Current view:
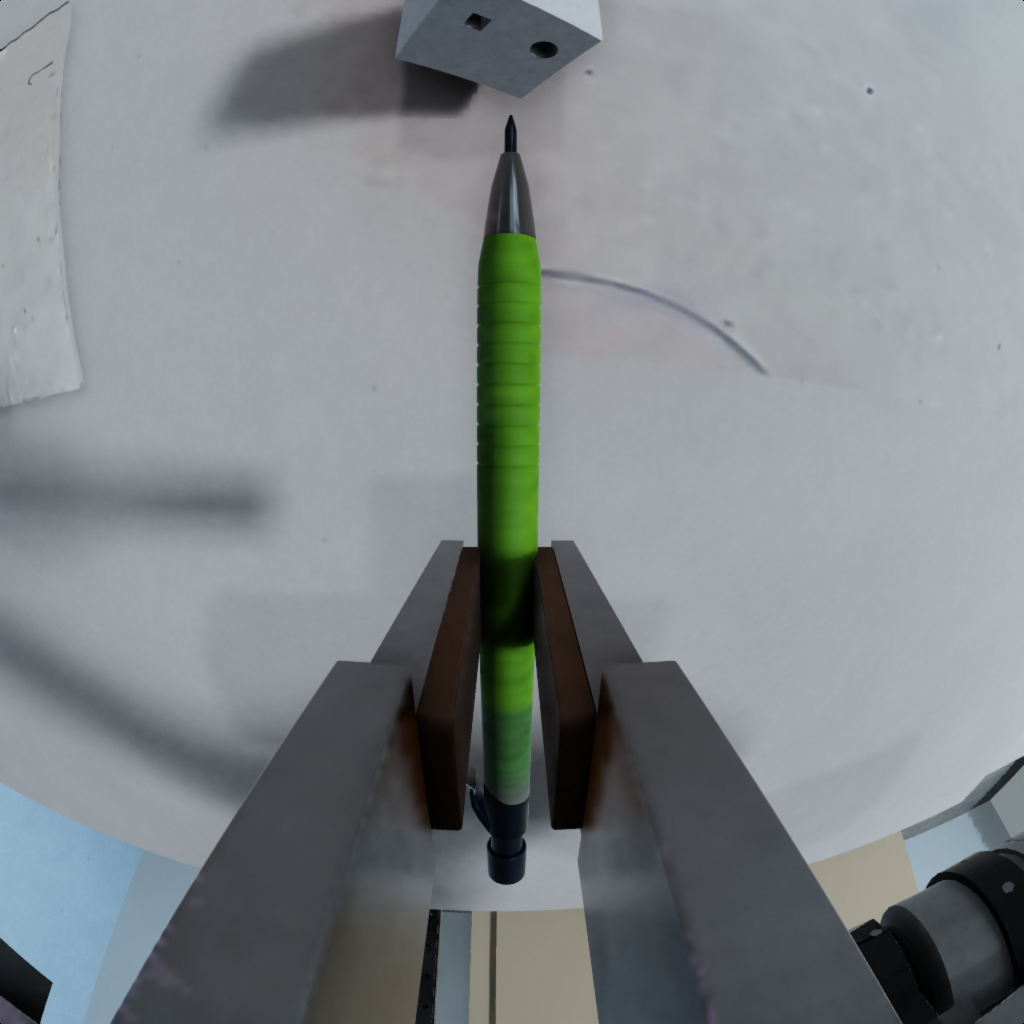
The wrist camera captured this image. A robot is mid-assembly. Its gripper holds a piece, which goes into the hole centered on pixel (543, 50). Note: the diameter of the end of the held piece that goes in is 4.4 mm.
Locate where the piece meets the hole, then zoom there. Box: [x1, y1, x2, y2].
[370, 0, 640, 270]
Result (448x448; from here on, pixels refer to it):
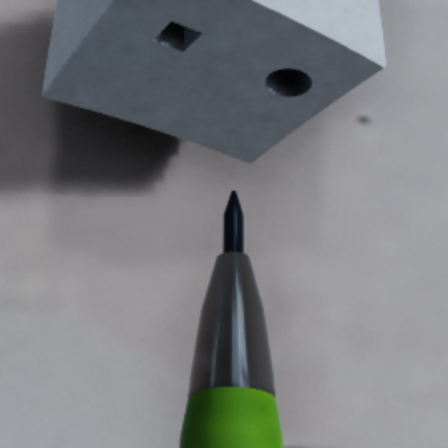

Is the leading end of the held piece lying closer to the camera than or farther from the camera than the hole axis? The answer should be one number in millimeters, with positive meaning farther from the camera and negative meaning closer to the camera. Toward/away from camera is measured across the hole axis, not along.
-2.3

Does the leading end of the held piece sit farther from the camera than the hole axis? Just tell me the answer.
No

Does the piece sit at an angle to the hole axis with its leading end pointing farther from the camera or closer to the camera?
Closer
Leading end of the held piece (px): (233, 192)
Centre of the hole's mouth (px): (288, 83)
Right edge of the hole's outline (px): (312, 83)
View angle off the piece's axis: 59°
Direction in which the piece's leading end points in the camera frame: [0.01, -0.97, -0.25]
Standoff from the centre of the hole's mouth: 18.4 mm
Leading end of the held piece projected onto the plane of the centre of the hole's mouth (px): (234, 69)
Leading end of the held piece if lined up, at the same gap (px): (291, 204)
